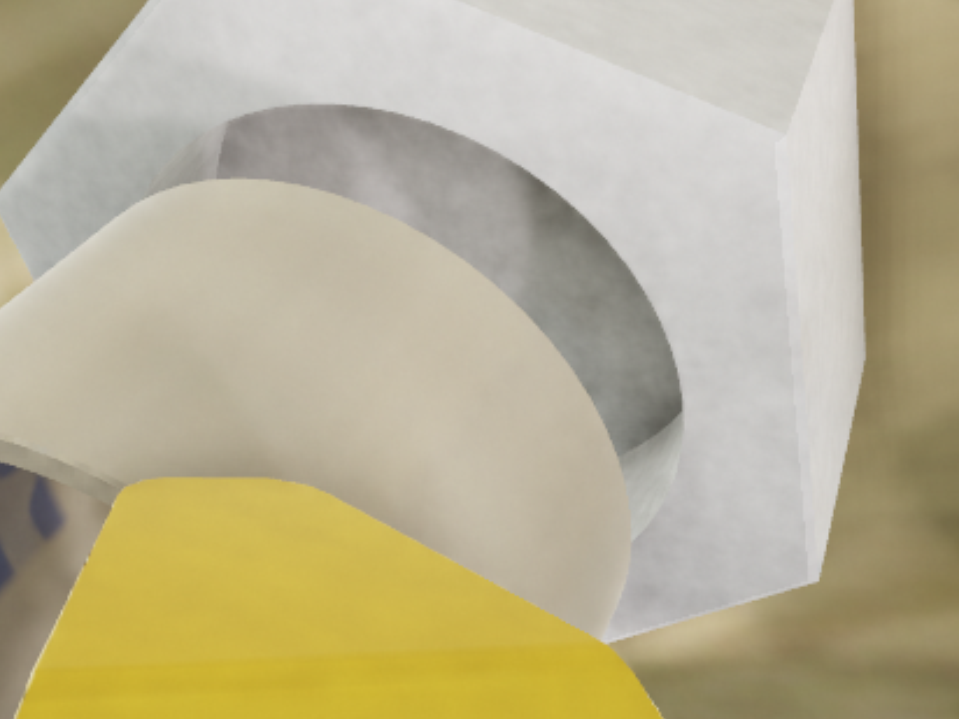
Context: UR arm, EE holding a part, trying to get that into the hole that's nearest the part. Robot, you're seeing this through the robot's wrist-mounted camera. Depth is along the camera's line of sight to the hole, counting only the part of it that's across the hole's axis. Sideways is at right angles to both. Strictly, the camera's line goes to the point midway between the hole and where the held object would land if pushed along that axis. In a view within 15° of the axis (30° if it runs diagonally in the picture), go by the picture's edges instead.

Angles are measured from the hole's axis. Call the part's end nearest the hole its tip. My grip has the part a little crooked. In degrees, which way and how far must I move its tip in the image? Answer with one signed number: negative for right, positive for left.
4.1°

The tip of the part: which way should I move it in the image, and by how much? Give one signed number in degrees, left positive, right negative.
4.1°

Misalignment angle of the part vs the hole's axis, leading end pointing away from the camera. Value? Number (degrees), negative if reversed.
+1.1

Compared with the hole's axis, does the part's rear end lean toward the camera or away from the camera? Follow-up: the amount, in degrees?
toward, 1.1°

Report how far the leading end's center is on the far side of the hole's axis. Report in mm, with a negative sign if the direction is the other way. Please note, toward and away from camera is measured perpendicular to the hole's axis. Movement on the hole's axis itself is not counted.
-0.1
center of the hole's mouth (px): [382, 383]
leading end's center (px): [324, 469]
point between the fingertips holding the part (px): [178, 518]
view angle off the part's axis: 49.8°
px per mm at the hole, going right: 7.0
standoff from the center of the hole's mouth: 19.1 mm
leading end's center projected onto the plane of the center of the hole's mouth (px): [380, 381]
